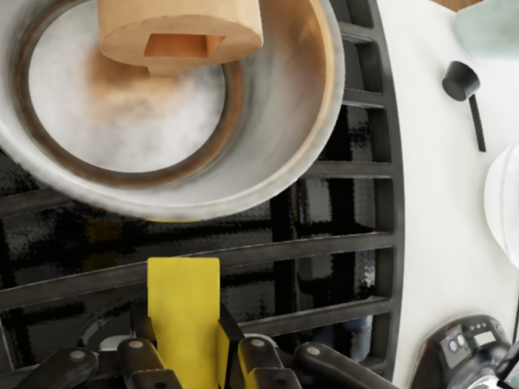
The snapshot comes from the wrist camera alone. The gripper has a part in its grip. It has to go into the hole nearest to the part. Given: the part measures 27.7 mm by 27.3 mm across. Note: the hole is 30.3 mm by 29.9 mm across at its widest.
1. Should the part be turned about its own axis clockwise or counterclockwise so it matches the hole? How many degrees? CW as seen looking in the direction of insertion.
Clockwise, 7°

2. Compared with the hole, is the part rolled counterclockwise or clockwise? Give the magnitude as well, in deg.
Counterclockwise, 7°

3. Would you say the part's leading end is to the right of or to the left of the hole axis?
Left

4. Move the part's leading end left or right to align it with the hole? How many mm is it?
Right, 5 mm

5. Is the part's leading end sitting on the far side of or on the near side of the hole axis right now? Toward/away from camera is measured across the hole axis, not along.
Near side

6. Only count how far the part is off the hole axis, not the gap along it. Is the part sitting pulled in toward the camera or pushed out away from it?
Pulled in toward the camera, 11 mm.

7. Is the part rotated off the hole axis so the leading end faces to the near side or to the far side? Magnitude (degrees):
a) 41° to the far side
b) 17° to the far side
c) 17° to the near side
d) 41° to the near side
b

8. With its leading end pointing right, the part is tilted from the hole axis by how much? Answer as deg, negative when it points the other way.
1

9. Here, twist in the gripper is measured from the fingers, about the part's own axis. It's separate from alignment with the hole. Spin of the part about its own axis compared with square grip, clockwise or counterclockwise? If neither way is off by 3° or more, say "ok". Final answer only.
Counterclockwise
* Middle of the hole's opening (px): [181, 46]
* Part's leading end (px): [181, 261]
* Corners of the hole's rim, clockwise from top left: [150, 33], [226, 36], [207, 57], [142, 56]
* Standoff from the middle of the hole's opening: 94 mm
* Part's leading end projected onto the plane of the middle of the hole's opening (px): [167, 38]
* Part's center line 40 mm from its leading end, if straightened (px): [183, 352]
